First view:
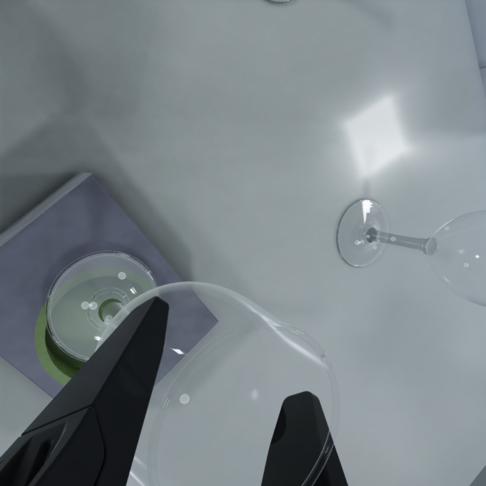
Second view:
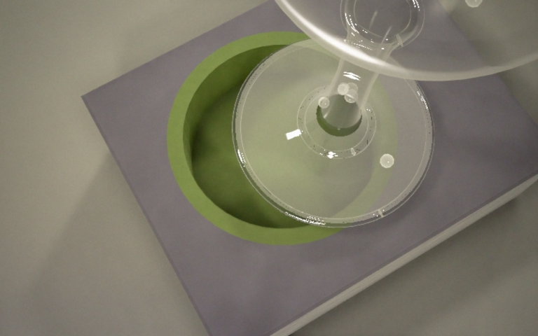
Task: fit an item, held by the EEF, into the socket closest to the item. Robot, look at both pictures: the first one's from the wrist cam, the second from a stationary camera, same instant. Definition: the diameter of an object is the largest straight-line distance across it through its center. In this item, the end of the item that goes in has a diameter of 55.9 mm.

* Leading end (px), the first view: (104, 305)
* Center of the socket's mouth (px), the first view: (105, 330)
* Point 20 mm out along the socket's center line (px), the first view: (114, 343)
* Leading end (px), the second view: (333, 129)
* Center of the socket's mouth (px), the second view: (281, 131)
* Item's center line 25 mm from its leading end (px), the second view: (347, 94)
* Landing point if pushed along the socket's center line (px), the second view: (332, 135)
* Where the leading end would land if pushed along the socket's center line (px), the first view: (102, 303)
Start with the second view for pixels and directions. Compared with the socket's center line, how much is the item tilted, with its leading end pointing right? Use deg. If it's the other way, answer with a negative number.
-3
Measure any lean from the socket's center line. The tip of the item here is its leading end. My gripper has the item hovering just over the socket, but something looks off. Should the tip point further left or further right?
Further right.
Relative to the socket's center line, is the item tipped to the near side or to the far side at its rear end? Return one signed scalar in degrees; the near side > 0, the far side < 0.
3
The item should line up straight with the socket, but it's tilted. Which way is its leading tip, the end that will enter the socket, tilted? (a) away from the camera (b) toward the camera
a
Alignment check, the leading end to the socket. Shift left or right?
Left
